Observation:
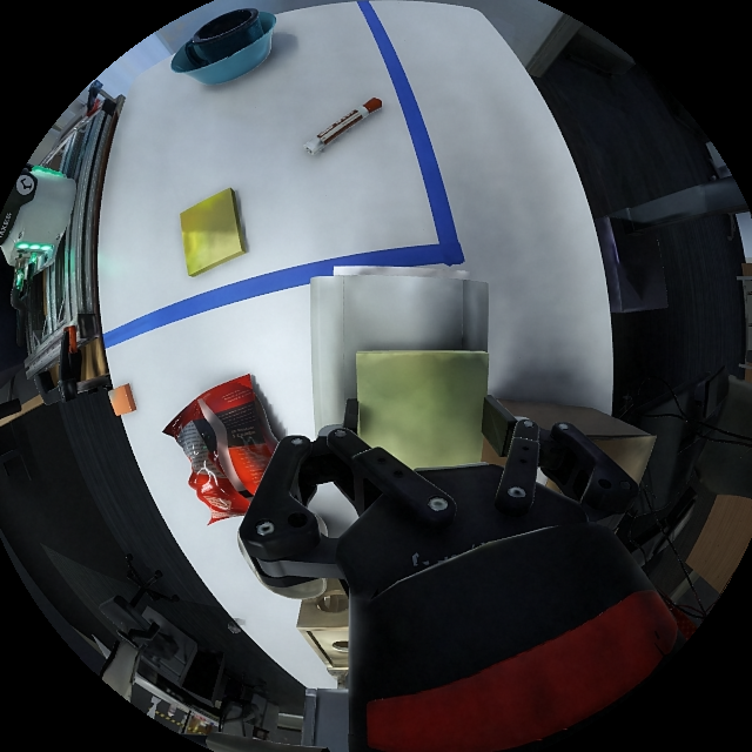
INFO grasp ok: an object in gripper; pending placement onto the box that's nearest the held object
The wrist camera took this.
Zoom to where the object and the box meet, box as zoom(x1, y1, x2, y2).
zoom(150, 230, 560, 640)
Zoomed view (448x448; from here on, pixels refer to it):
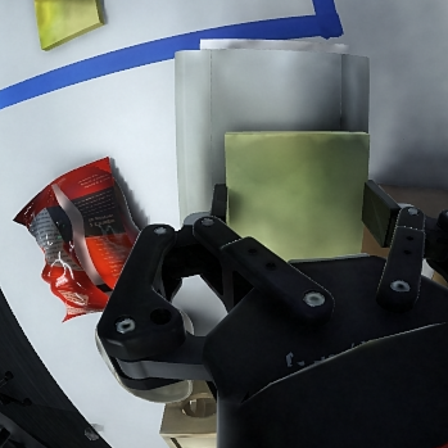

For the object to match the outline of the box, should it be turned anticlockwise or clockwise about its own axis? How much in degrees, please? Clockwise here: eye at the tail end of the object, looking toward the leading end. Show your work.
Across its leading end, its midline runs from [227, 201] to [360, 197]
Matched to the box, that would run from [227, 200] to [360, 197]
So it's rolled about 1° anticlockwise
Answer: 1° clockwise

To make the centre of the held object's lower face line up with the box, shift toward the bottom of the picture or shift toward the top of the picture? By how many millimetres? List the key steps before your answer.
Leading end at [296, 199], box at [276, 148]
Gap along the axis ≈ 4.5 mm
Pushed straight on, it lands at [295, 197]
Its miss has a component of 49.7 px toward the bottom of the picture
Scale that way ≈ 1.75 px/mm
Offset = 49.7 / 1.75 = 28.4 mm
Answer: 28.4 mm up

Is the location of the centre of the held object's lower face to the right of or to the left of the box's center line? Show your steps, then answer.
Leading end at [296, 199], box at [276, 148]
Gap along the axis ≈ 4.5 mm
Pushed straight on, it lands at [295, 197]
Its miss has a component of 20.5 px to the right
Scale that way ≈ 1.76 px/mm
Offset = 20.5 / 1.76 = 11.6 mm
Answer: right

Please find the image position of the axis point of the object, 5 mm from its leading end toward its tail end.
[298, 202]

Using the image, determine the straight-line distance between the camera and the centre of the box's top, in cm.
16.9 cm

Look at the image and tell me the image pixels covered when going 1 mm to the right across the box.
1.8

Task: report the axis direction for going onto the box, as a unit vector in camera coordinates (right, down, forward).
[-0.04, -0.17, 0.98]

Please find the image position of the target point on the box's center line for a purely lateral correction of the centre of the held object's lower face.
[277, 149]

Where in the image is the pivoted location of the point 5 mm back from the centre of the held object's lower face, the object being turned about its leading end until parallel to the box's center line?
[298, 202]
